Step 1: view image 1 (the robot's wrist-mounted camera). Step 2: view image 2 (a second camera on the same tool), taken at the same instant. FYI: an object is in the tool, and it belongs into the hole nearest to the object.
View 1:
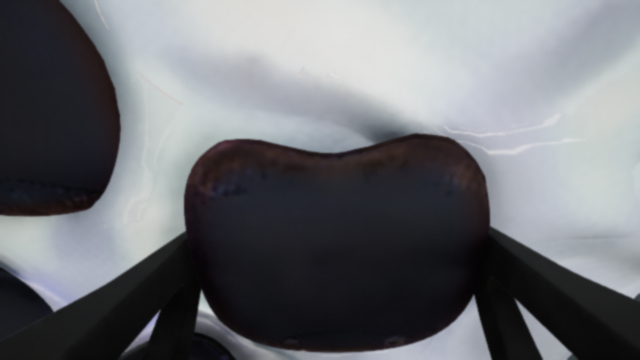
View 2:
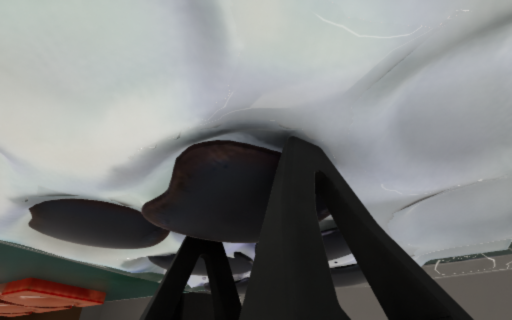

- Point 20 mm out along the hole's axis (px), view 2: (250, 231)
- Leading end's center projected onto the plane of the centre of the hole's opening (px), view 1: (334, 227)
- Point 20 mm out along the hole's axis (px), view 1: (312, 299)
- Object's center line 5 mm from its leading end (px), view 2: (241, 213)
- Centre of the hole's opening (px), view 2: (249, 190)
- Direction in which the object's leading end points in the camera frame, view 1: [0.03, -0.56, 0.83]
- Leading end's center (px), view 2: (241, 202)
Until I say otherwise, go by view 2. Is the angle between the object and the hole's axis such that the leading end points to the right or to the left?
Left
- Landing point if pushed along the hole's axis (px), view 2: (241, 181)
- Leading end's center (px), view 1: (333, 253)
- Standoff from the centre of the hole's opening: 10.7 mm
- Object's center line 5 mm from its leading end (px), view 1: (333, 266)
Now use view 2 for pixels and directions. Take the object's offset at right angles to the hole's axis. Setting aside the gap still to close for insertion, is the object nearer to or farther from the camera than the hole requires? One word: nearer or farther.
nearer
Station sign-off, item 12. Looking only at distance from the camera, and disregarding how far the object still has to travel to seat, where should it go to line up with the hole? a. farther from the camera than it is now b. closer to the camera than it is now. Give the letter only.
a
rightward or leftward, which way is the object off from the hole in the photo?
leftward
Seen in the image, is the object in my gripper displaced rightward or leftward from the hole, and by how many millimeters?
Leftward, 3.6 mm
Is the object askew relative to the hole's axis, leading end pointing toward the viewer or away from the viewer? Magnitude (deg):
0°
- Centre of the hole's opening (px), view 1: (316, 248)
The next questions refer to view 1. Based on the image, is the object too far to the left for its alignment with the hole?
No
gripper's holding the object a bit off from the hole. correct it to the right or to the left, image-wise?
to the left
